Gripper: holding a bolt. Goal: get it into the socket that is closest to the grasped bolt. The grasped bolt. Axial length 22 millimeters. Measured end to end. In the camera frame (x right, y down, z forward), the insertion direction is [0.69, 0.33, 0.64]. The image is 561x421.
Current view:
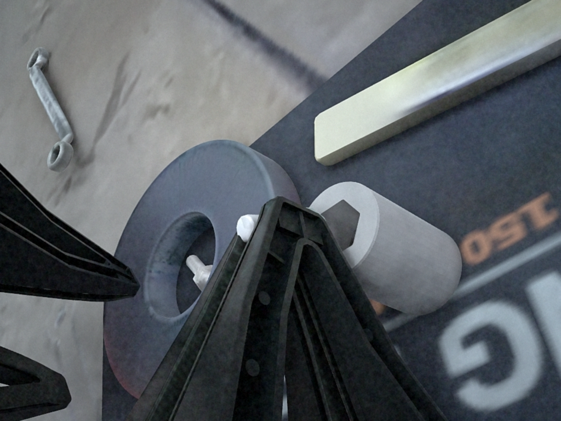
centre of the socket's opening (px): [335, 229]
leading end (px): [314, 228]
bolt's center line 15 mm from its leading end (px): [266, 228]
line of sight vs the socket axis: 45 degrees
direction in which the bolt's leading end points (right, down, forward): [0.73, 0.01, 0.68]
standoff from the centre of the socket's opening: 2.6 mm
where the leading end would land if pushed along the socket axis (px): [321, 232]
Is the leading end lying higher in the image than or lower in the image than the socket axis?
lower
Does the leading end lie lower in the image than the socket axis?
yes
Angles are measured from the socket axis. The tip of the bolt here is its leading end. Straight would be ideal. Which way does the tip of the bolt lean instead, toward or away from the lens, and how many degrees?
Away from the lens, 6°
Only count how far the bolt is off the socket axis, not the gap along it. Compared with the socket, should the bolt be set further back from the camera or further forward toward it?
Further forward
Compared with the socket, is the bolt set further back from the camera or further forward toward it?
Further back
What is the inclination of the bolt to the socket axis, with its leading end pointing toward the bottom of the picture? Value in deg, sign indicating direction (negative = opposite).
-18
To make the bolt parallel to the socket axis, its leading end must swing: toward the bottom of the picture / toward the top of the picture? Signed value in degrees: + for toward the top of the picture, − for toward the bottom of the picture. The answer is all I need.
-18
